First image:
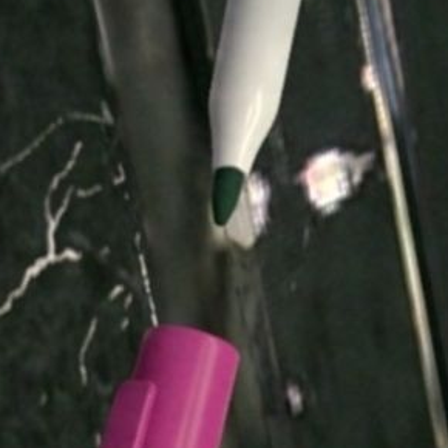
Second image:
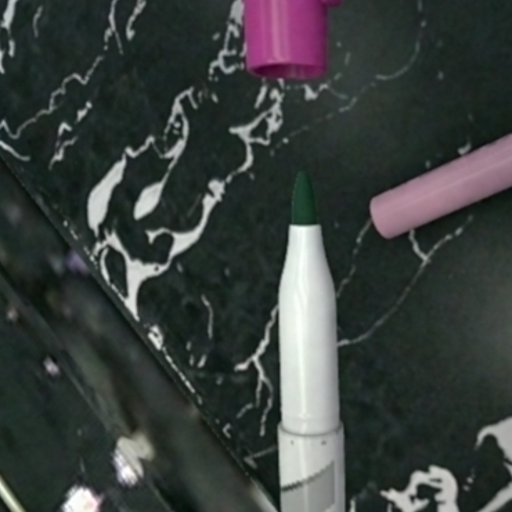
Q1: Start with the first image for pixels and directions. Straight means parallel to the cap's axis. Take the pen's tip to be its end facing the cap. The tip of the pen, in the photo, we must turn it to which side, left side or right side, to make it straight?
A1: left
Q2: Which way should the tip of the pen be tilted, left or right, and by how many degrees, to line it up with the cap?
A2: Left, 3 degrees
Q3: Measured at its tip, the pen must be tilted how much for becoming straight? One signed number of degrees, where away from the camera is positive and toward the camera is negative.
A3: +8°
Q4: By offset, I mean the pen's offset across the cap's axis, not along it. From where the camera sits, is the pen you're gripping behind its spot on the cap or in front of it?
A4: In front
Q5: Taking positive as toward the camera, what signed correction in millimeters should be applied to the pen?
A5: -4.4 mm
